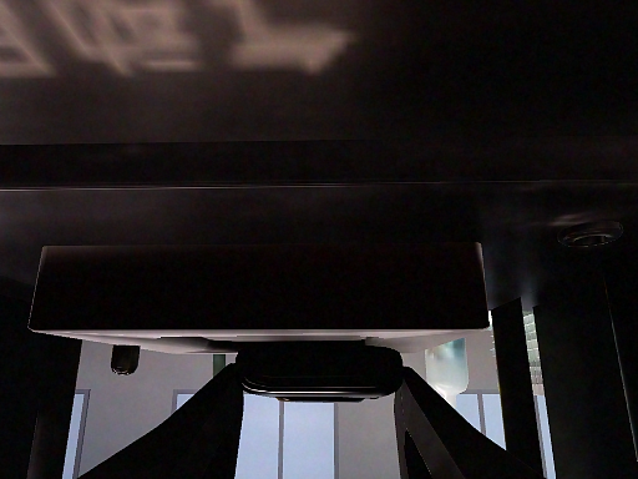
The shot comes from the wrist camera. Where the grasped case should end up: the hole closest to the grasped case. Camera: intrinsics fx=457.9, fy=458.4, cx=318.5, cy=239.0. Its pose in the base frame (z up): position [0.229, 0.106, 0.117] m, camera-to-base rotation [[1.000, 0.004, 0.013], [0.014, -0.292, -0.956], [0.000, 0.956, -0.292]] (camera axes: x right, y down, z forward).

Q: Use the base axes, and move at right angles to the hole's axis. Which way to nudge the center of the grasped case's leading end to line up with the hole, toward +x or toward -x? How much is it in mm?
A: 10.2 mm -x

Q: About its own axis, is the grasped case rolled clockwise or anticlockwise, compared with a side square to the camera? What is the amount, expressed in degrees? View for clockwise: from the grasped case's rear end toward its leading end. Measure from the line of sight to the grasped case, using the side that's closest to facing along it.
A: 2 degrees anticlockwise

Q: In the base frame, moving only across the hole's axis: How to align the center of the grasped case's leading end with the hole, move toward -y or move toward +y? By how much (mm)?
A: Unclear from this view: somewhere between 2.0 mm +y and 15.0 mm +y. A closer look or another angle would help.

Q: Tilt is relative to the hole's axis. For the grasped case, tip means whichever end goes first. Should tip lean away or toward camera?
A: toward

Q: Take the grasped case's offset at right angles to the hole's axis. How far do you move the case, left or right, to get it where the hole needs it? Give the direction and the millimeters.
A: 10.4 mm left

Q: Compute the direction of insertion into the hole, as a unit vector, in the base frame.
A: [0.00, 0.00, -1.00]

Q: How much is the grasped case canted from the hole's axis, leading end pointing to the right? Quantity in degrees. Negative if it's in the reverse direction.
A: +1

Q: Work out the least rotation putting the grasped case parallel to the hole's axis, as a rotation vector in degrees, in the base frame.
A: [3, 1, 0]

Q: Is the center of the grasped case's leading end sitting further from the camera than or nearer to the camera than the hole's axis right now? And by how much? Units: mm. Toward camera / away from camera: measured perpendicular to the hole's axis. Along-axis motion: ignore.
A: Unclear from this view: probably between 4.0 mm further and 20.0 mm further. I'd look again from closer, or from another side.

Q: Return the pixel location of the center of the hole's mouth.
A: (279, 345)

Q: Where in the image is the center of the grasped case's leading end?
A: (320, 355)

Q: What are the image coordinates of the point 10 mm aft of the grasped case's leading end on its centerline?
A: (320, 395)

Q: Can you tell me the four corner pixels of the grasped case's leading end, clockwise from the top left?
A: (229, 343), (406, 344), (385, 364), (260, 362)

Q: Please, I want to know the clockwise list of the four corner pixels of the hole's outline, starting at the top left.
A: (142, 336), (388, 335), (368, 351), (211, 351)

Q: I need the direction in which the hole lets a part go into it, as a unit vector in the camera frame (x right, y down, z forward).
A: [0.00, -0.96, 0.29]

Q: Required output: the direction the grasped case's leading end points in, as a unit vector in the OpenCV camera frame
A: [0.01, -0.94, 0.35]

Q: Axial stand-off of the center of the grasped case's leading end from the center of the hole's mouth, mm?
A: 2.0 mm

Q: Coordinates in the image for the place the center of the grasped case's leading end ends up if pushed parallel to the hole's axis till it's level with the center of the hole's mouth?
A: (320, 347)

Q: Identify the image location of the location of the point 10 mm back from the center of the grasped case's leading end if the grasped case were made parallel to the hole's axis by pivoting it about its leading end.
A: (320, 395)
